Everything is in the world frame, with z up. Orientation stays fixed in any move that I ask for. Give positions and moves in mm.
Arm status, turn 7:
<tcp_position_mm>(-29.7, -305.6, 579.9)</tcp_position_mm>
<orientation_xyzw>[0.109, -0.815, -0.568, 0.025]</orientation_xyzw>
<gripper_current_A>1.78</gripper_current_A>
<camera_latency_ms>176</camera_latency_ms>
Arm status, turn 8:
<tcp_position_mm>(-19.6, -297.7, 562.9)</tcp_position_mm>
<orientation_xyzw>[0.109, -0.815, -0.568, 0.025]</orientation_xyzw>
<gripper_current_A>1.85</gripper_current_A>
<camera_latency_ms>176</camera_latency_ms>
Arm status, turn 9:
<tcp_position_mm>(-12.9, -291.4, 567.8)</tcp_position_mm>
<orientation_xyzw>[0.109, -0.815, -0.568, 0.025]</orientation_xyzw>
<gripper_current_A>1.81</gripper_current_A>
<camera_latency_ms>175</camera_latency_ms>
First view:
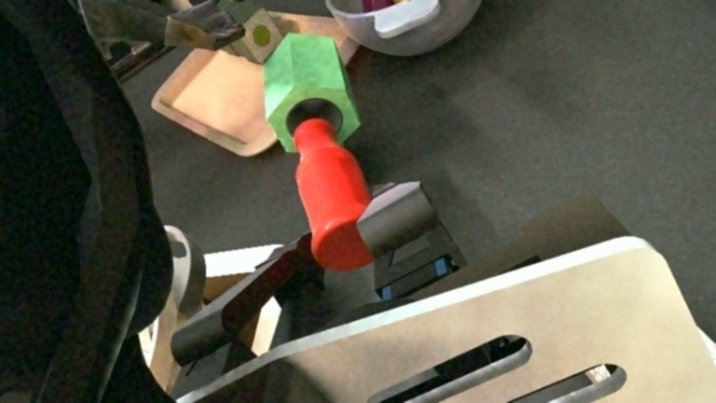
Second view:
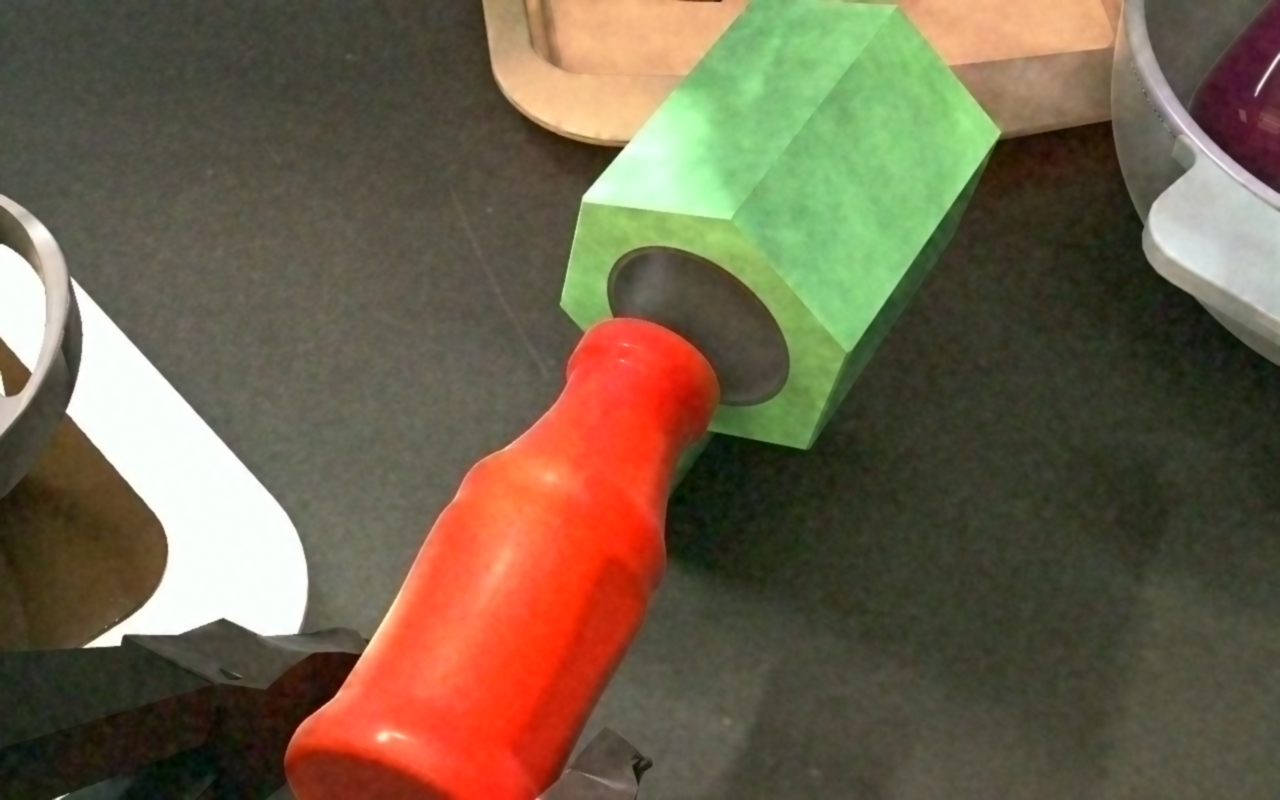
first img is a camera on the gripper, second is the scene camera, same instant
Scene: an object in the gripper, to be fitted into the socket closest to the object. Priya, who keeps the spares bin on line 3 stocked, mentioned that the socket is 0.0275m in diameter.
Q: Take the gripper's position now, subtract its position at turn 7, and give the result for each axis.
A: (16.8, 14.2, -12.1)
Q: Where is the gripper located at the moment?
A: (-12.9, -291.4, 567.8)
